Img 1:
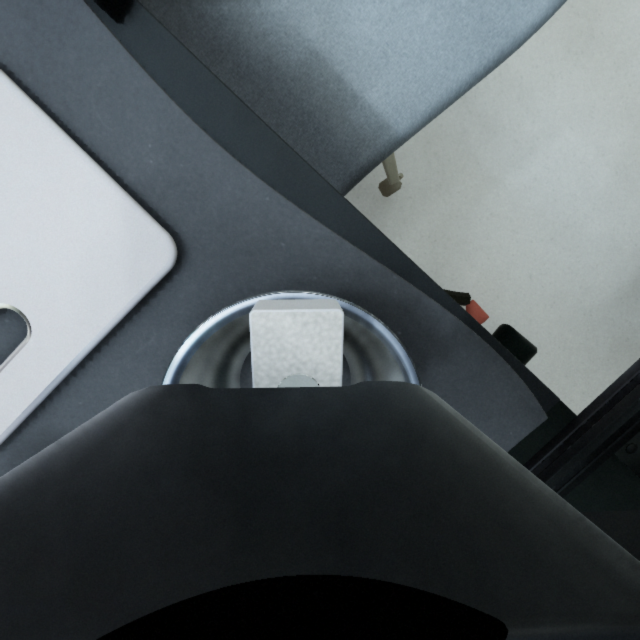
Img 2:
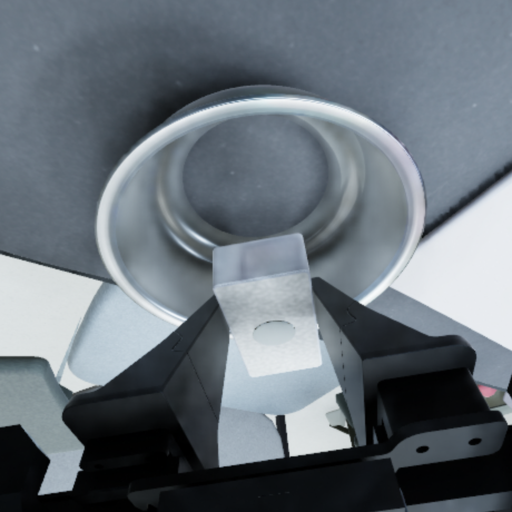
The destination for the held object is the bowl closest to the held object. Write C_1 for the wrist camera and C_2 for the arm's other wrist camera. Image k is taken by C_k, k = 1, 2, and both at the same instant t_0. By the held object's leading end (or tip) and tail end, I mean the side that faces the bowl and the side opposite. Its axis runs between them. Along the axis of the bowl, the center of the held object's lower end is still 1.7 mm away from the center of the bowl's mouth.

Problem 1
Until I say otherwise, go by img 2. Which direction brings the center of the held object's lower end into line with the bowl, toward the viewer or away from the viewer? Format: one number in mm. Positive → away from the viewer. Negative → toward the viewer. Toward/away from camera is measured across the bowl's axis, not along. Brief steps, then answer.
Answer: Img 2: leading end at (270, 295), bowl at (264, 251)
Img 1: leading end at (298, 373), bowl at (294, 422)
Let g be the gap along the axis, d the offset away from img 2's camera, and s the offset to the right in img 2
s ≈ 0.4 mm
In img 2 it looks 19.9 mm out along the axis: 0.71 g + 0.71 d = 19.9
In img 1 it looks -21.8 mm out along the axis: 0.52 g - 0.85 d - 0.04 s = -21.8
Solving: g = 1.5 mm, d = 26.5 mm
=> -26.5
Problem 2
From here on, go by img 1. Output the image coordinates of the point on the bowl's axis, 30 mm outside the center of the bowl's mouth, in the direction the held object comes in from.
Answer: (293, 463)
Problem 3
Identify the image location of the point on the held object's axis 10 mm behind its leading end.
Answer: (297, 383)
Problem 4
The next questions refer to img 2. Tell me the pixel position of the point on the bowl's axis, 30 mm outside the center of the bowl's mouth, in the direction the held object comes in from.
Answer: (271, 310)
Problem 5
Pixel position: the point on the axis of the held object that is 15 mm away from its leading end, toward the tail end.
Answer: (274, 321)
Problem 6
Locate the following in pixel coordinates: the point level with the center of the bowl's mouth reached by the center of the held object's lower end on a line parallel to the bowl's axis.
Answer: (270, 292)
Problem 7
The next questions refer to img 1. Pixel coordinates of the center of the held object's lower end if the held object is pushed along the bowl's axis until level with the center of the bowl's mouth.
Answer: (298, 372)
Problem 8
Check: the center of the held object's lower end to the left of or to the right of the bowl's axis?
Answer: right
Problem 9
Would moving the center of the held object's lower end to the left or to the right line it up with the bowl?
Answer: left
